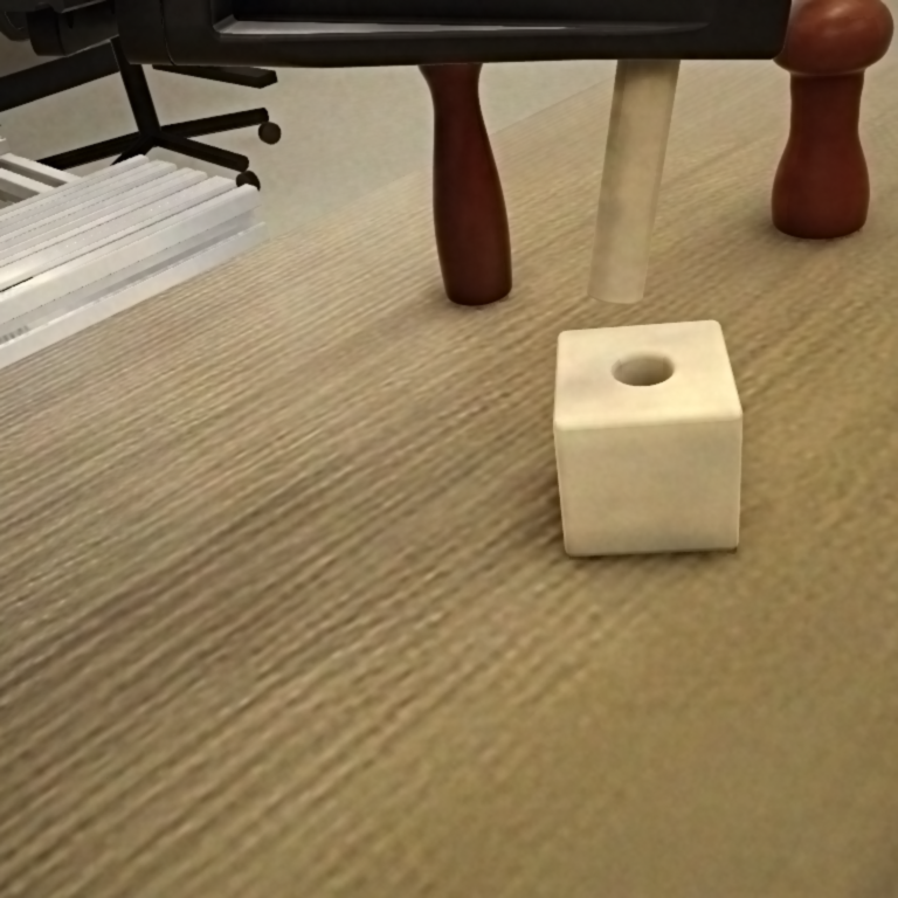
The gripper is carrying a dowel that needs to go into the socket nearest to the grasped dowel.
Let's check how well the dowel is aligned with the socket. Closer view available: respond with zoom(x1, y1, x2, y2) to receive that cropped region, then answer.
zoom(430, 60, 880, 510)
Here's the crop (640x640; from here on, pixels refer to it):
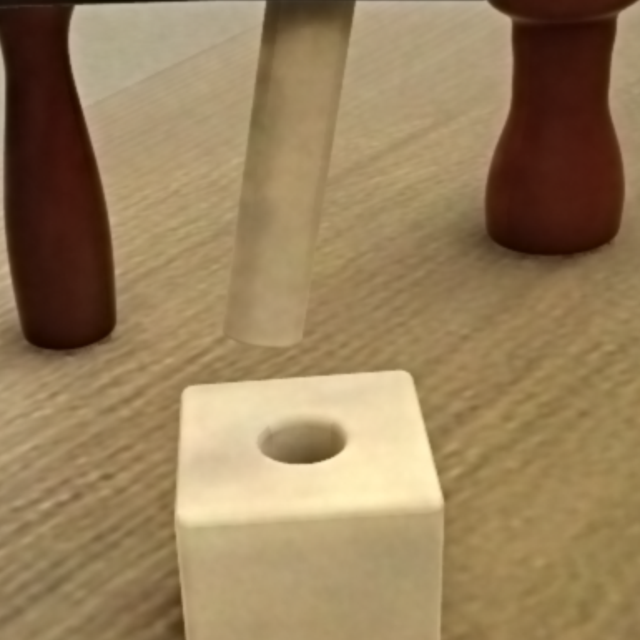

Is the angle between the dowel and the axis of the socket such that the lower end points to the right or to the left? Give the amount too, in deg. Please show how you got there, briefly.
Lower end at (261, 336)
30 mm back along its center line: (302, 56)
If it were straight, that would be at (248, 68)
The difference has a component of 55.1 px to the right
At about 10.04 px/mm, that's 55.1 / 10.04 = 5.5 mm
Its rear end leans asin(5.5 / 30) = 11° that way, so its lower end points to the left
Answer: left, 11°

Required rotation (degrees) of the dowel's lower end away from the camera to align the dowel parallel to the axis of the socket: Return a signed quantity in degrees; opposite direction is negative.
10

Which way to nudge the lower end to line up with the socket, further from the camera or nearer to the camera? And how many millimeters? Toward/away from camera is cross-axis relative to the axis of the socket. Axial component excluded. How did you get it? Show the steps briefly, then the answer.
Lower end at (261, 336), socket at (302, 437)
Gap along the axis ≈ 13.5 mm
Pushed straight in, it lands at (266, 438)
Its miss has a component of 0.3 px further from the camera
Scale that way ≈ 4.48 px/mm
Offset = 0.3 / 4.48 = 0.1 mm
Answer: nearer, 0.1 mm
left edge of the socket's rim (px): (257, 439)
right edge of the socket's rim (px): (347, 434)
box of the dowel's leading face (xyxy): [221, 323, 301, 349]
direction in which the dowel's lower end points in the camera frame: [-0.07, 0.89, 0.46]
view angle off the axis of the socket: 58°
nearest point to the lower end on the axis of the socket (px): (298, 333)
